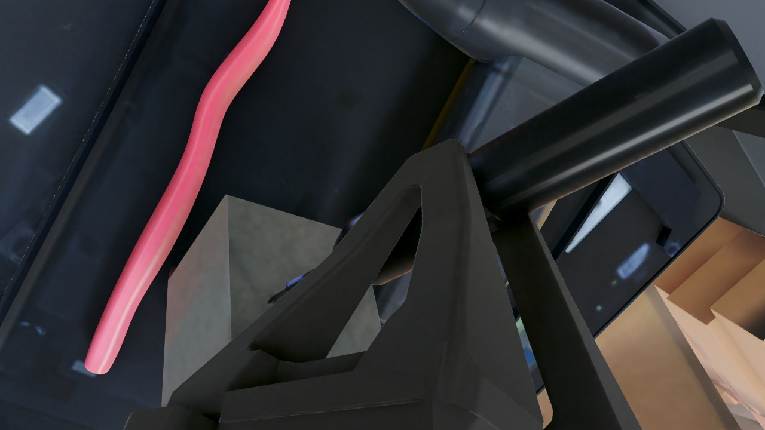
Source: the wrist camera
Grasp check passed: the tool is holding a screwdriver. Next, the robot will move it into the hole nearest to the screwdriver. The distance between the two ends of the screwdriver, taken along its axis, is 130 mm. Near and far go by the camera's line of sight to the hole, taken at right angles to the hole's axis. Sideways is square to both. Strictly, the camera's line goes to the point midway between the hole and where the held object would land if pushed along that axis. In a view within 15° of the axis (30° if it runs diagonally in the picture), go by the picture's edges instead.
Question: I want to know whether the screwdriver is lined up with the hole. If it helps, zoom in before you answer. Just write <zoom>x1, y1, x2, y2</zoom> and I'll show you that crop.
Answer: <zoom>210, 260, 310, 360</zoom>
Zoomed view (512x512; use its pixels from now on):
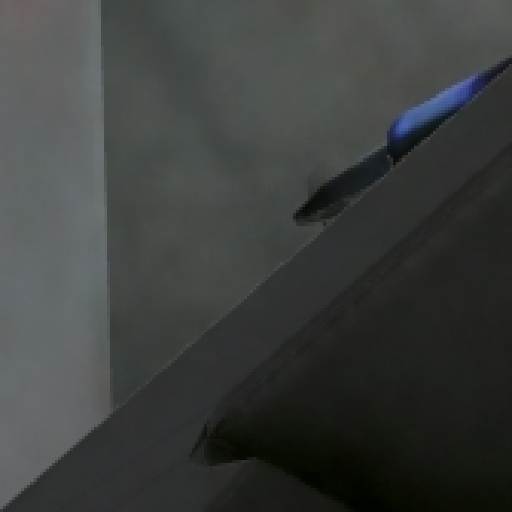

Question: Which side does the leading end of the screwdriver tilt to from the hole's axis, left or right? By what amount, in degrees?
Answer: Left, 16°

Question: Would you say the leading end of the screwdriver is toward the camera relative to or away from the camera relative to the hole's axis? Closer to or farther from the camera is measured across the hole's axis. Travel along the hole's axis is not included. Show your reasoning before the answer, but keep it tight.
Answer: Leading end at (298, 219), hole at (352, 200)
Gap along the axis ≈ 1.5 mm
Pushed straight in, it lands at (286, 233)
Its miss has a component of 68.2 px toward the camera
Scale that way ≈ 12.82 px/mm
Offset = 68.2 / 12.82 = 5.3 mm
Final answer: Toward
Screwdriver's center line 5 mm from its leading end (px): (358, 187)
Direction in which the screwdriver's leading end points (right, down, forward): [-0.76, 0.42, 0.49]
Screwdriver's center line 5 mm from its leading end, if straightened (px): (340, 170)
